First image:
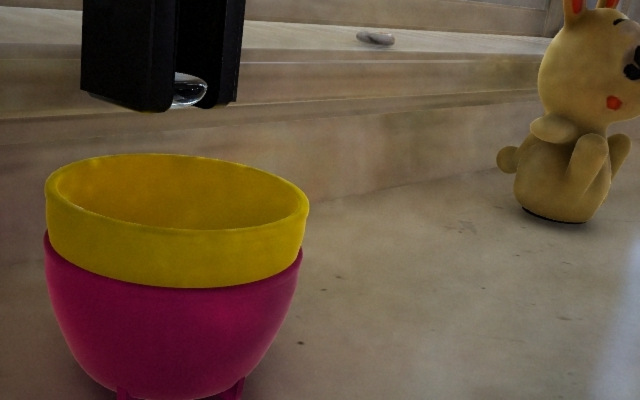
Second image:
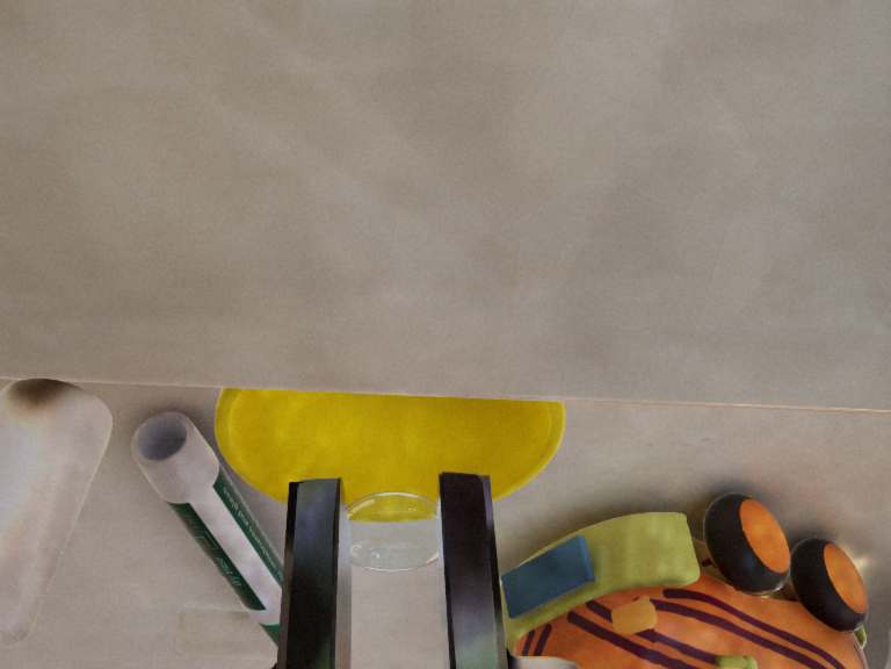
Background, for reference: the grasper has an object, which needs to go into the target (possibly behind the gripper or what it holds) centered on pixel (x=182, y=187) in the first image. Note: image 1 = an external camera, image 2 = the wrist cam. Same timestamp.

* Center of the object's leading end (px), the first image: (164, 106)
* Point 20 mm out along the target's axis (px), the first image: (188, 101)
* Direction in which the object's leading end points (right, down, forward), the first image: [-0.11, 0.95, 0.28]
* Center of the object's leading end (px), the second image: (393, 506)
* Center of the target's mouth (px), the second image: (391, 438)
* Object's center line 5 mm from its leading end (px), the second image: (393, 535)
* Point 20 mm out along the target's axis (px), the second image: (393, 546)
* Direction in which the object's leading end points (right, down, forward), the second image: [-0.05, -0.76, 0.65]
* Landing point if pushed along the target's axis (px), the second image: (391, 413)
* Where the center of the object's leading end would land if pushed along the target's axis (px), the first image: (159, 178)
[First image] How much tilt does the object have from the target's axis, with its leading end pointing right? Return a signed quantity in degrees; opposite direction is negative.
+1
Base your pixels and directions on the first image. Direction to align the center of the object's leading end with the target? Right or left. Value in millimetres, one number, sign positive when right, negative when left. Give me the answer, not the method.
+5.2
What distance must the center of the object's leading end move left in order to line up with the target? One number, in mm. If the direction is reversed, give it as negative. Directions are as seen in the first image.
-5.2
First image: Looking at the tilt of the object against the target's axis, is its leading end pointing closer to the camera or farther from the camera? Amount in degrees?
Closer, 1°
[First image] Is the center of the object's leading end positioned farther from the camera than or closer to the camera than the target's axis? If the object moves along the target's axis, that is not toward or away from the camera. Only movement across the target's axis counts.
Farther
